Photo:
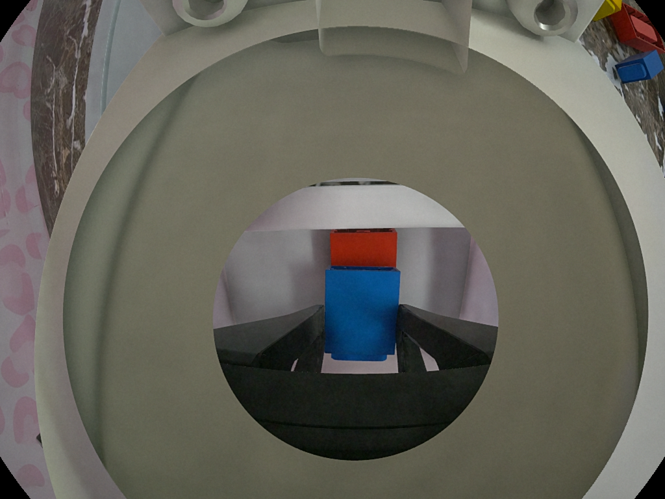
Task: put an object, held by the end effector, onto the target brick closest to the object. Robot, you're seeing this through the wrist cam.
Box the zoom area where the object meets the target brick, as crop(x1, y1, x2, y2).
crop(250, 170, 440, 360)
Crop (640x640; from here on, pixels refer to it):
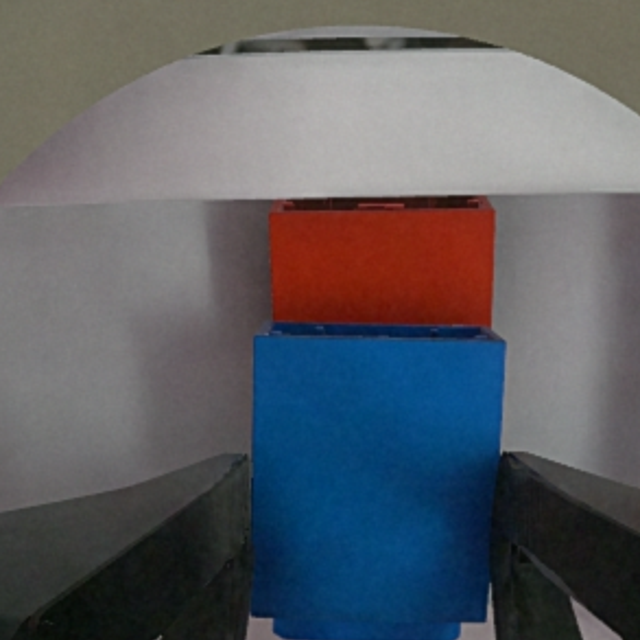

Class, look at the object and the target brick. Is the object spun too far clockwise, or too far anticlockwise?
clockwise

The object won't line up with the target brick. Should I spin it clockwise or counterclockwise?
Spin it 2° counterclockwise.

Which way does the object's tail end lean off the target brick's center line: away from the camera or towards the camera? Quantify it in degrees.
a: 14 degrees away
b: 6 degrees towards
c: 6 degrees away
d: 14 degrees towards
d

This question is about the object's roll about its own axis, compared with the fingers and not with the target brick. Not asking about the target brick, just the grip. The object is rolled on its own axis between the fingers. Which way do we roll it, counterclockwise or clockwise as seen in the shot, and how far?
Counterclockwise, 2°

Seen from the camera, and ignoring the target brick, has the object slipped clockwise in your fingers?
Yes

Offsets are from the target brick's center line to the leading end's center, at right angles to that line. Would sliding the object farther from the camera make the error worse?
Yes

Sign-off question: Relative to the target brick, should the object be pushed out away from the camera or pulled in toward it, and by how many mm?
In toward the camera, 15.0 mm
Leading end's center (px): (372, 455)
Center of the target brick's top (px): (382, 341)
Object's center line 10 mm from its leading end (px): (374, 474)
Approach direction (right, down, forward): [0.08, -0.30, 0.95]
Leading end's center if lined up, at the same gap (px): (384, 359)
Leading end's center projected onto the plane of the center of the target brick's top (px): (371, 433)
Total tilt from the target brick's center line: 15 degrees
